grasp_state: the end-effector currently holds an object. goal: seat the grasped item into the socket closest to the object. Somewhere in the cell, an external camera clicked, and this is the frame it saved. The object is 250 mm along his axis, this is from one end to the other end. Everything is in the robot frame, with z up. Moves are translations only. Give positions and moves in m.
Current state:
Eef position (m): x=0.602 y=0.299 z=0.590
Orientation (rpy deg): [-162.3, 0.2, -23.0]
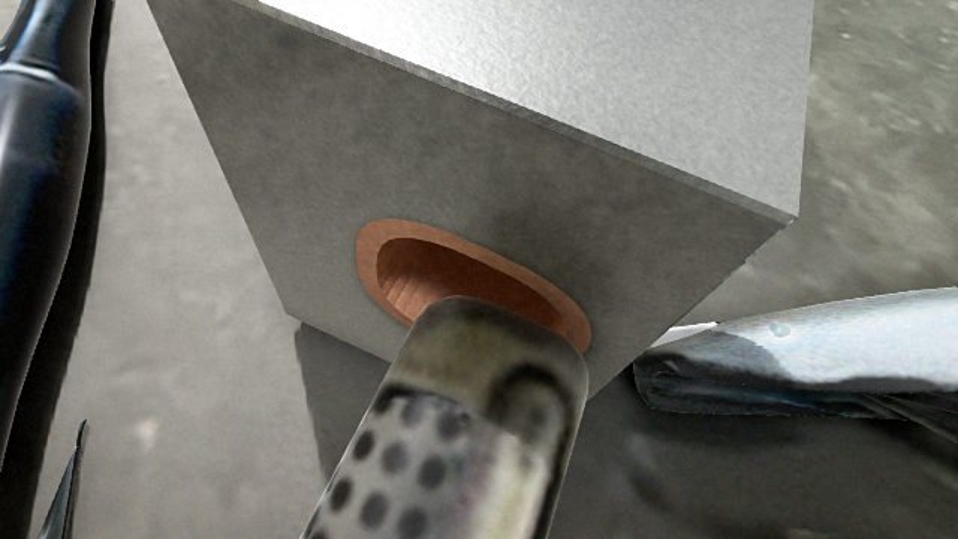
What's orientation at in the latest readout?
[-162.3, 0.2, -23.0]
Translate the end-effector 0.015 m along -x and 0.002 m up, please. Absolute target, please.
x=0.587 y=0.299 z=0.592
